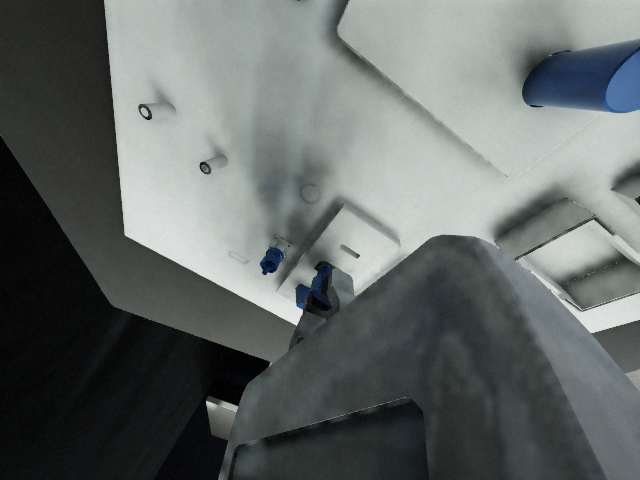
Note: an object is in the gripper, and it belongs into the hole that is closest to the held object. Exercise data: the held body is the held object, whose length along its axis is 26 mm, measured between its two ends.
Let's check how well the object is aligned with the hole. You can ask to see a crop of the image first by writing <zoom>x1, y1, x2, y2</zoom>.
<zoom>290, 230, 390, 330</zoom>
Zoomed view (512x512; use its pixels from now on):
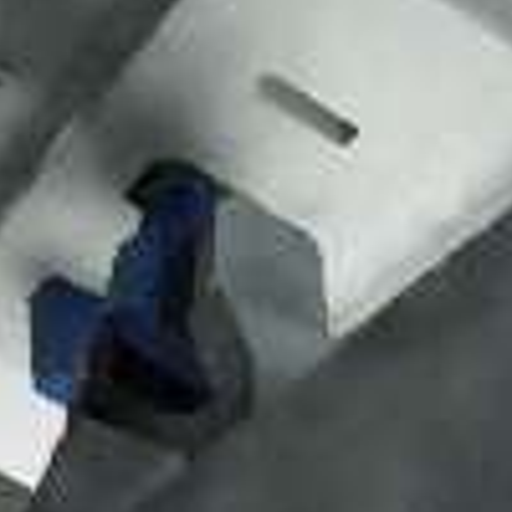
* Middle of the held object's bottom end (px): [199, 217]
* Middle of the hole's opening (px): [201, 208]
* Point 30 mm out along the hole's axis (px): [166, 358]
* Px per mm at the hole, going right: 6.2
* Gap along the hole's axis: 2 mm
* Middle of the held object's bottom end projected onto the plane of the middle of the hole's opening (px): [201, 208]
